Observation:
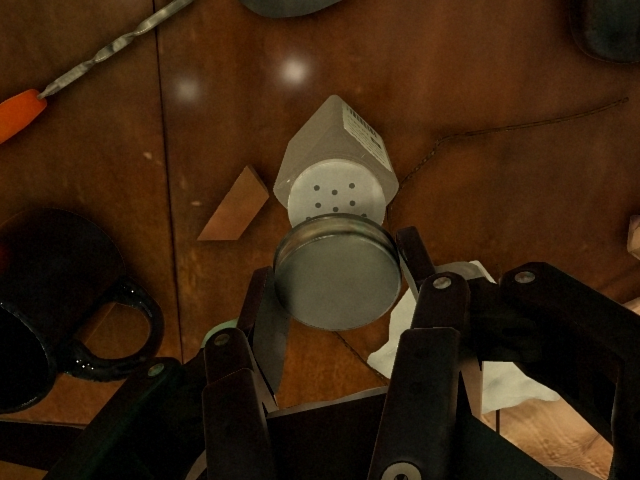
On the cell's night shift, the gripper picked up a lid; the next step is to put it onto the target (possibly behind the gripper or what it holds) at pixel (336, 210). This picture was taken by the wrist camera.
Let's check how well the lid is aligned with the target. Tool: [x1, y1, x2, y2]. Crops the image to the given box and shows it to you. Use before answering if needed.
[190, 80, 450, 340]
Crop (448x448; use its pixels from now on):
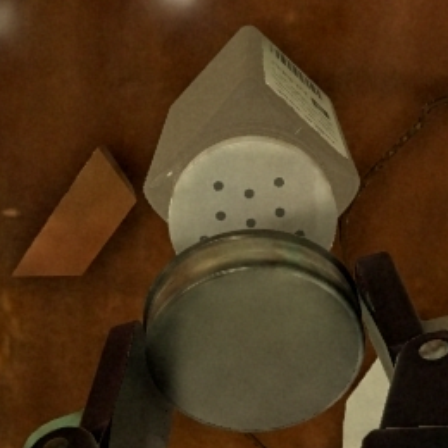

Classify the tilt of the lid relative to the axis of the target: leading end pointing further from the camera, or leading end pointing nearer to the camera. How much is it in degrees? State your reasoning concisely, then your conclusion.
Leading end at (252, 320)
10 mm back along its center line: (255, 352)
If it were straight, that would be at (253, 345)
The difference has a component of 7.0 px further from the camera
At about 4.43 px/mm, that's 7.0 / 4.43 = 1.6 mm
Its tail end leans asin(1.6 / 10) = 9° that way, so its leading end points nearer to the camera
So: 9° nearer

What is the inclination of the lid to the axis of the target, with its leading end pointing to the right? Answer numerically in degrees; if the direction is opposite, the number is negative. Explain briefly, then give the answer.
Leading end at (252, 320)
10 mm back along its center line: (255, 352)
If it were straight, that would be at (253, 345)
The difference has a component of 1.9 px to the right
At about 5.16 px/mm, that's 1.9 / 5.16 = 0.4 mm
Its tail end leans asin(0.4 / 10) = 2° that way, so its leading end points to the left
So: -2

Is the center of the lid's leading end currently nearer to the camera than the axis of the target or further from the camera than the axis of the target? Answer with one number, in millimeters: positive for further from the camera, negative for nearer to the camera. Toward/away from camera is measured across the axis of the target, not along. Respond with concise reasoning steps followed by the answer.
Leading end at (252, 320), target at (252, 224)
Gap along the axis ≈ 27.0 mm
Pushed straight on, it lands at (250, 263)
Its miss has a component of 38.9 px further from the camera
Scale that way ≈ 3.95 px/mm
Offset = 38.9 / 3.95 = 9.8 mm
So: 9.8
